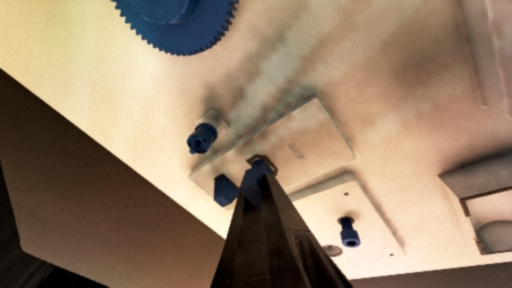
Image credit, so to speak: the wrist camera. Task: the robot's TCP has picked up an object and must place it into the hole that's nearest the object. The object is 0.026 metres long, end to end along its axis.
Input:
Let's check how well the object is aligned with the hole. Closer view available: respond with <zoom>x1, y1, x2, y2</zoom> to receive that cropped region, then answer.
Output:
<zoom>210, 120, 310, 220</zoom>
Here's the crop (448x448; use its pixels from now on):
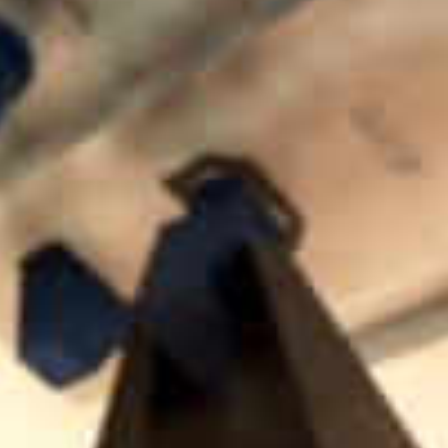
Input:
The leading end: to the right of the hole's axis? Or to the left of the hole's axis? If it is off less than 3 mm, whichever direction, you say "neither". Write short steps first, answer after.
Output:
Leading end at [245, 214], hole at [241, 211]
Gap along the axis ≈ 3.3 mm
Pushed straight in, it lands at [247, 200]
Its miss has a component of 4.8 px right
Scale that way ≈ 6.32 px/mm
Offset = 4.8 / 6.32 = 0.8 mm
So: neither
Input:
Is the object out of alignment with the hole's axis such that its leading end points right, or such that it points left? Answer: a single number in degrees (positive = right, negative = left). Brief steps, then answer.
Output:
Leading end at [245, 214]
20 mm back along its center line: [220, 313]
If it were straight, that would be at [226, 312]
The difference has a component of 6.3 px left
At about 7.42 px/mm, that's 6.3 / 7.42 = 0.8 mm
Its tail end leans asin(0.8 / 20) = 2° that way, so its leading end points right
So: 2
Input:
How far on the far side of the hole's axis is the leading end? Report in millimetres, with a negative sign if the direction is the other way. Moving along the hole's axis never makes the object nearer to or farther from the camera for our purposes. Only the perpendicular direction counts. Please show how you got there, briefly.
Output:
Leading end at [245, 214], hole at [241, 211]
Gap along the axis ≈ 3.3 mm
Pushed straight in, it lands at [247, 200]
Its miss has a component of 11.6 px to the near side
Scale that way ≈ 4.76 px/mm
Offset = 11.6 / 4.76 = 2.4 mm
So: -2.4
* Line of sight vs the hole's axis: 42°
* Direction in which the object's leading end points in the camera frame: [0.21, -0.56, 0.80]
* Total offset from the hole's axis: 2.6 mm
